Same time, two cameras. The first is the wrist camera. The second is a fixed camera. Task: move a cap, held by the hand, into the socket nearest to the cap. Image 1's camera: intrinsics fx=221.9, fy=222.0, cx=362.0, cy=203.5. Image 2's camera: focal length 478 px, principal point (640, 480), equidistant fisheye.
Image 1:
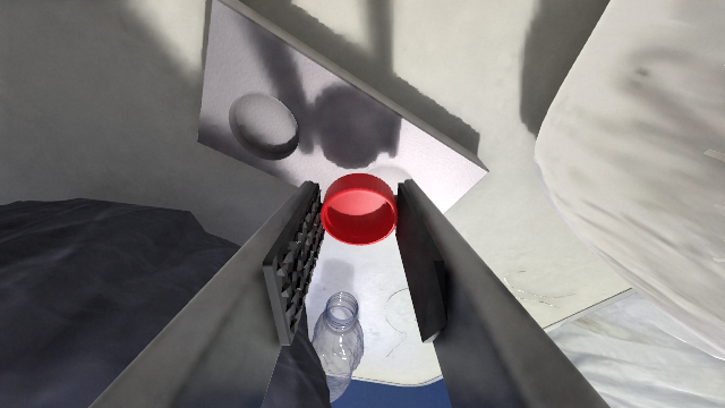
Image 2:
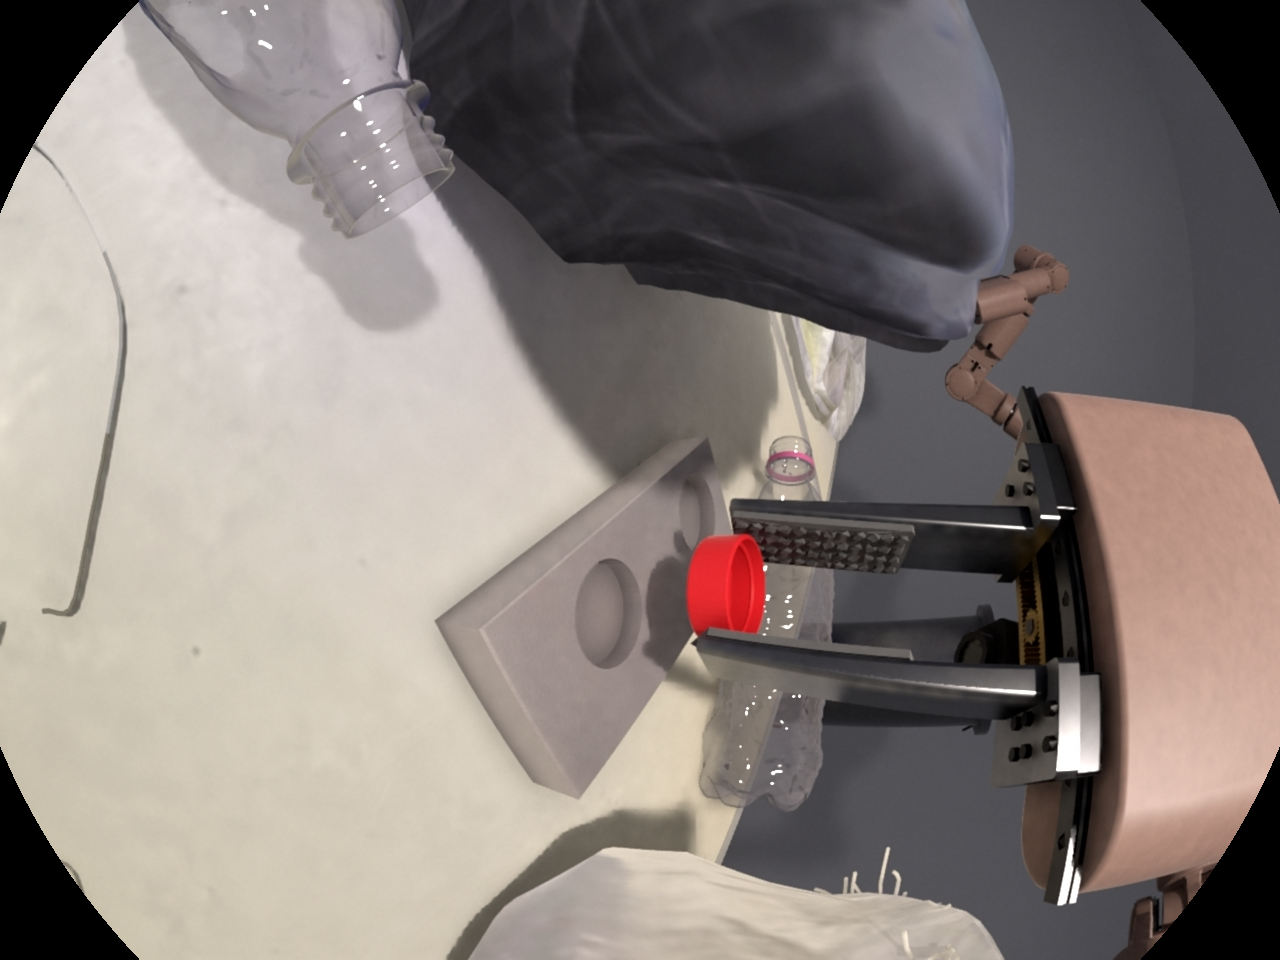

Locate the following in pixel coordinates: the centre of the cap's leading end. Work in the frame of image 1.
(359, 202)
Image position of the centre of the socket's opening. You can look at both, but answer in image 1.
(384, 189)
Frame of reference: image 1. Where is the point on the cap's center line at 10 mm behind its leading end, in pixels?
(359, 217)
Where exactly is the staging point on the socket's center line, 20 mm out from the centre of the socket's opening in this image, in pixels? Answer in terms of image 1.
(386, 214)
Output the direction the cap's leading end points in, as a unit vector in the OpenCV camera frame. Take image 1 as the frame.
[0.01, -0.62, 0.79]
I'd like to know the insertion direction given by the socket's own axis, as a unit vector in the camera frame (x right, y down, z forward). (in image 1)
[0.03, -0.62, 0.78]
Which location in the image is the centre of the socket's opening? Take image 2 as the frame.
(611, 613)
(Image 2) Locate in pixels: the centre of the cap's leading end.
(709, 590)
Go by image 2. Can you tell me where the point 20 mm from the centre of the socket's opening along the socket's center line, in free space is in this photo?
(674, 617)
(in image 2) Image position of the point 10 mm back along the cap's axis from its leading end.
(743, 590)
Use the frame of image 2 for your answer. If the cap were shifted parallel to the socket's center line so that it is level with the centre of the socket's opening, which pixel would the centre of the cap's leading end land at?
(639, 589)
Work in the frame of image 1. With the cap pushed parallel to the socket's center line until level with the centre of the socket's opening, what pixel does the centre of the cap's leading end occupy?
(361, 174)
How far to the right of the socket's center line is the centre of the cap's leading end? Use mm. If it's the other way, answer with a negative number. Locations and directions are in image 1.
-12.1
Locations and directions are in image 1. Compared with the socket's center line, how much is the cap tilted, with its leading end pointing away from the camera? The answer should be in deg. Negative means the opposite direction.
0
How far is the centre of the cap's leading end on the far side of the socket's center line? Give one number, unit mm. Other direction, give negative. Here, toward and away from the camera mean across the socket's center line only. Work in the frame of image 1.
-10.0
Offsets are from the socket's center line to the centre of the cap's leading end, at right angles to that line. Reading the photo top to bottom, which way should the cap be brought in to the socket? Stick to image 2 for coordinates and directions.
Toward the bottom
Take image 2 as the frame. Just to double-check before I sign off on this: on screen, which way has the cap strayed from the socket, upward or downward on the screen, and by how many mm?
Upward, 7.5 mm
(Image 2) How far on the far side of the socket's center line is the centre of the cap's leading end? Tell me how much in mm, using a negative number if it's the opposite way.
13.8
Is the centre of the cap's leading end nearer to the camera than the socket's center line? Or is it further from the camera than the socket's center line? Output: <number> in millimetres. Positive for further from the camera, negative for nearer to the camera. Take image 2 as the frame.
13.8
